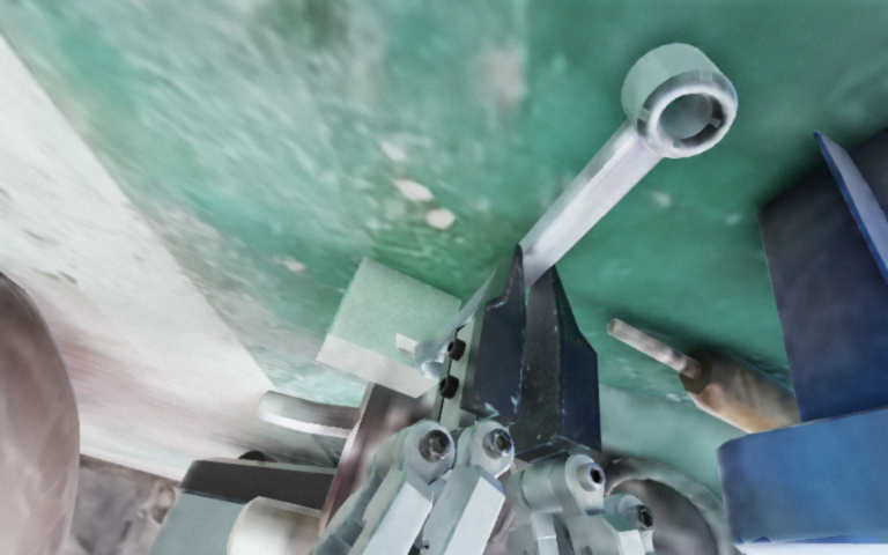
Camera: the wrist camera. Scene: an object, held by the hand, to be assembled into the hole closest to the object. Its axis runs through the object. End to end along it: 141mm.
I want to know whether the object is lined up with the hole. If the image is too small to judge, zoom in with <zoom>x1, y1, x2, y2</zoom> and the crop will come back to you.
<zoom>330, 330, 480, 480</zoom>
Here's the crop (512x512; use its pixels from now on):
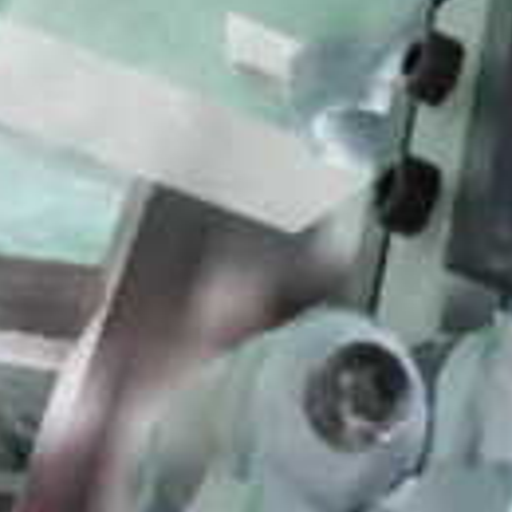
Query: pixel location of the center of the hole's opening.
(290,68)
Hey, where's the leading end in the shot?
(330,146)
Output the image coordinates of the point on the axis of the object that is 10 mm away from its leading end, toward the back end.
(367,108)
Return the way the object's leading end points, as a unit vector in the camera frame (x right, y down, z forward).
[-0.46, 0.60, 0.65]
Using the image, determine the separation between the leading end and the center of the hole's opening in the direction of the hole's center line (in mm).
14 mm
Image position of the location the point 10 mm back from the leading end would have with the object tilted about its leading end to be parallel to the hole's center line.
(362,121)
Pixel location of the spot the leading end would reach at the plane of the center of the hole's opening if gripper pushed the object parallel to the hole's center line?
(292,175)
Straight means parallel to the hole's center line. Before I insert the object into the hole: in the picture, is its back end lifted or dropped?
Lifted
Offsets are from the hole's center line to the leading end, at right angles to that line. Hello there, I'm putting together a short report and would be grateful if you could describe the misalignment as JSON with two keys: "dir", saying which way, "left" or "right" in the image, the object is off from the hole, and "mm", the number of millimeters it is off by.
{"dir": "right", "mm": 1}
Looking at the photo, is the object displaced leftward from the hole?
No
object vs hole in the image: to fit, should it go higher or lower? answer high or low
high
